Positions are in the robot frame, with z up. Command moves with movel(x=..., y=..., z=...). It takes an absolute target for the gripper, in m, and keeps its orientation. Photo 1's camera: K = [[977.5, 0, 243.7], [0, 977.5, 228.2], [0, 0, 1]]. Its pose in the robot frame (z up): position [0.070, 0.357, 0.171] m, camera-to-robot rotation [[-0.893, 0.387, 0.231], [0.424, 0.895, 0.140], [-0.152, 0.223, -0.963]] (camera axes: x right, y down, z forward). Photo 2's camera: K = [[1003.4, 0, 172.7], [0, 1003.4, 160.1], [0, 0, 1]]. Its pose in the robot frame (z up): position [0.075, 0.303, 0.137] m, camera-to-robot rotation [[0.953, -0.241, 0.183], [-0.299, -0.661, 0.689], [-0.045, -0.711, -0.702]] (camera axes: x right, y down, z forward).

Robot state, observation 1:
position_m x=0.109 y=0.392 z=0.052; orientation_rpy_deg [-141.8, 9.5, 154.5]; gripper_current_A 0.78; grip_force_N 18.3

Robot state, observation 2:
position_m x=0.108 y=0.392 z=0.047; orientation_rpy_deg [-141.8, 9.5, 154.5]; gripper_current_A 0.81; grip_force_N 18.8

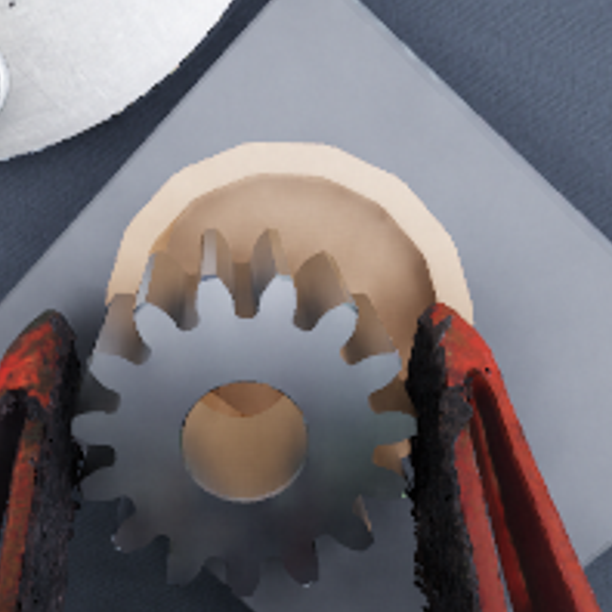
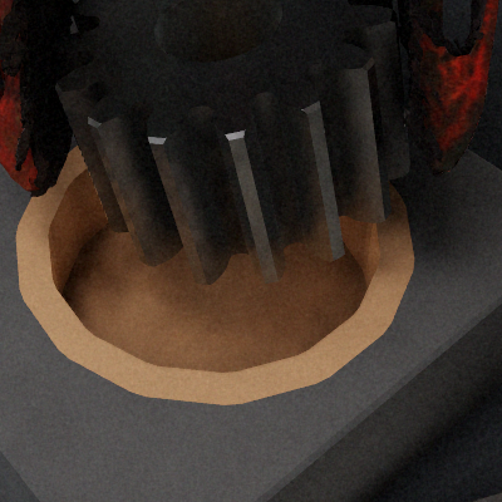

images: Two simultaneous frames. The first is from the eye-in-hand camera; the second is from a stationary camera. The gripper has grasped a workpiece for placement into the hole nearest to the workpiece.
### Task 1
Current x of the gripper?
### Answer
0.108 m
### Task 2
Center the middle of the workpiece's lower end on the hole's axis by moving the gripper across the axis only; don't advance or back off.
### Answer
movel(x=0.102, y=0.391, z=0.047)
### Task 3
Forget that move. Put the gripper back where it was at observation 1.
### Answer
movel(x=0.109, y=0.392, z=0.052)
